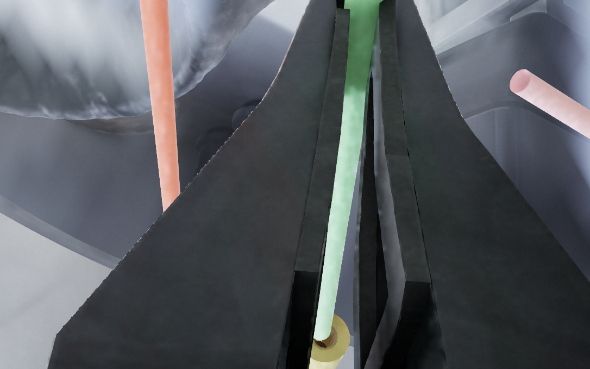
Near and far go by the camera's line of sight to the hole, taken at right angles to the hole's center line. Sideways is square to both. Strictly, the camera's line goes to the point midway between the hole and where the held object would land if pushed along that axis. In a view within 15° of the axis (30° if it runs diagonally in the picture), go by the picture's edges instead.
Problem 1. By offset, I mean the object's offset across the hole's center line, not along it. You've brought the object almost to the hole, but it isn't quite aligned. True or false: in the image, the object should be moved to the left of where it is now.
False
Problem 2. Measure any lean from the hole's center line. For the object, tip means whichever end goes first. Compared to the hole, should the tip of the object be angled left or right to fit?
Left.
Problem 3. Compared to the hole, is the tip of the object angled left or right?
Right.
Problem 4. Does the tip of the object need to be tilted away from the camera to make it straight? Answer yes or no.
yes
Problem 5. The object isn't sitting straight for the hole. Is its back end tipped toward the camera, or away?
Away
